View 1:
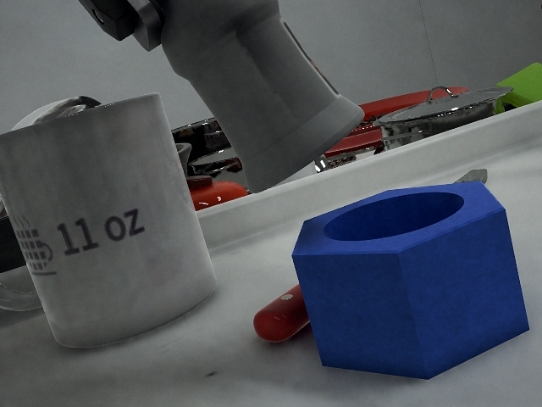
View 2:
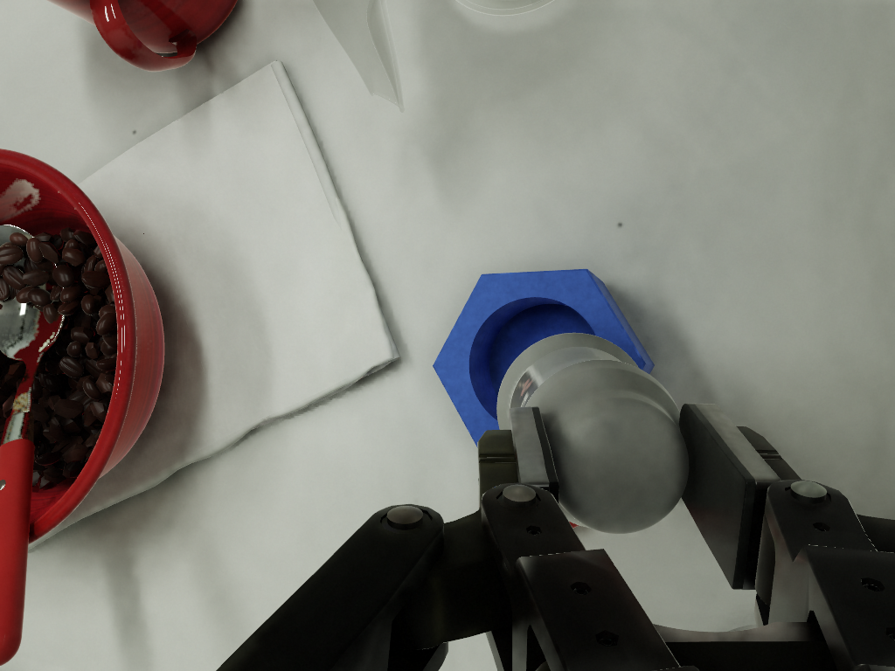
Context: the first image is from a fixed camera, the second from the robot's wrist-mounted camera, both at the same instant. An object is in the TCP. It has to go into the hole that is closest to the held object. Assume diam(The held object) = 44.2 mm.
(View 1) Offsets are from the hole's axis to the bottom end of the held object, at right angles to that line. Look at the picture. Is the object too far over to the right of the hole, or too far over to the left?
left

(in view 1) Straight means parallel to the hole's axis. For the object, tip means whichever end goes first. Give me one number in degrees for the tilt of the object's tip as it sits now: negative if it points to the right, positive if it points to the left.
-19.7°

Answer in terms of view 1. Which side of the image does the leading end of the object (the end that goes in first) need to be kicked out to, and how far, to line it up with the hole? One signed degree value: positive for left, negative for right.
19.7°

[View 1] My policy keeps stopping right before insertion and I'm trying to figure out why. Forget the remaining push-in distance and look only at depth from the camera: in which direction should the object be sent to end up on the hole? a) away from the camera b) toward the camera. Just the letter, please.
b

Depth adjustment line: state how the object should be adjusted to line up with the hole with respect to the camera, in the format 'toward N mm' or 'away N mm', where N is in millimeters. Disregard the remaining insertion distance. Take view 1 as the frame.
toward 4.5 mm

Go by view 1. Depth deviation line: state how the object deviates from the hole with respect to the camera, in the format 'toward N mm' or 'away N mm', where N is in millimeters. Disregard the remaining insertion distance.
away 4.5 mm
